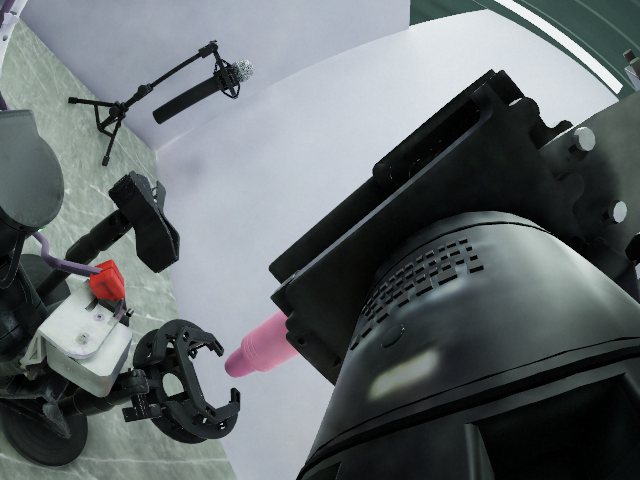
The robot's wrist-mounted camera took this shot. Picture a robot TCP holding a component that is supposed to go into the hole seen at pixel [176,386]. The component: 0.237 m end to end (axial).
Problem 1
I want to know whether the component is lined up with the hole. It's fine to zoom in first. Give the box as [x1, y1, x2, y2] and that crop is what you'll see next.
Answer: [130, 270, 330, 470]
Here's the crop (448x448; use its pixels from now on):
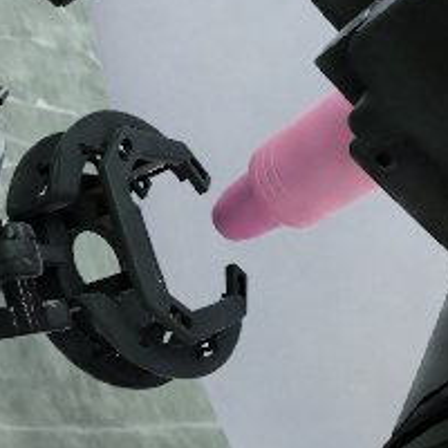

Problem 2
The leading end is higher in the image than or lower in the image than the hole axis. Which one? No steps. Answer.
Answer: lower

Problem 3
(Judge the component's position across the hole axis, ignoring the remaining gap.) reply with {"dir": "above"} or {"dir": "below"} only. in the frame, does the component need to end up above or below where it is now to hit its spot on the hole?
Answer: {"dir": "above"}

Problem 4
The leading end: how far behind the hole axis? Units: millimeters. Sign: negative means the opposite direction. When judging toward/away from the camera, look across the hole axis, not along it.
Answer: 9

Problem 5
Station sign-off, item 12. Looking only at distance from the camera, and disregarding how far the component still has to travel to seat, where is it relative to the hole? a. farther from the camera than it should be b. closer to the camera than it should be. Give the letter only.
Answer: a

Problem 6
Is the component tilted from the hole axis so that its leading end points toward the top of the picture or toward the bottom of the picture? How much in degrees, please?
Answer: down, 6°

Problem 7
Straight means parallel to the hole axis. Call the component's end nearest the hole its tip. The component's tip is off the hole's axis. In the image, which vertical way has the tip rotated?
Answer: Down

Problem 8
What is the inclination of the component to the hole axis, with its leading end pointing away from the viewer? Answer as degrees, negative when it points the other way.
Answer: 21

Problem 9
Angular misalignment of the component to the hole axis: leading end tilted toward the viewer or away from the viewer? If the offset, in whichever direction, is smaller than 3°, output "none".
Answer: away
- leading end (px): (228, 221)
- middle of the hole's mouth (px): (103, 260)
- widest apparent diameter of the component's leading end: 46 px
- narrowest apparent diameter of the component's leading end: 33 px
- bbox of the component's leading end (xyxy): [209, 200, 247, 242]
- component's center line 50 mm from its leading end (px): (313, 168)
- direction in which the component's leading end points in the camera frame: [-0.72, 0.60, 0.35]
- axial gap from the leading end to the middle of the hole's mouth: 57 mm
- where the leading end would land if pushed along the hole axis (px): (118, 261)
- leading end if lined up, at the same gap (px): (215, 219)
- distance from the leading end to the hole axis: 9 mm
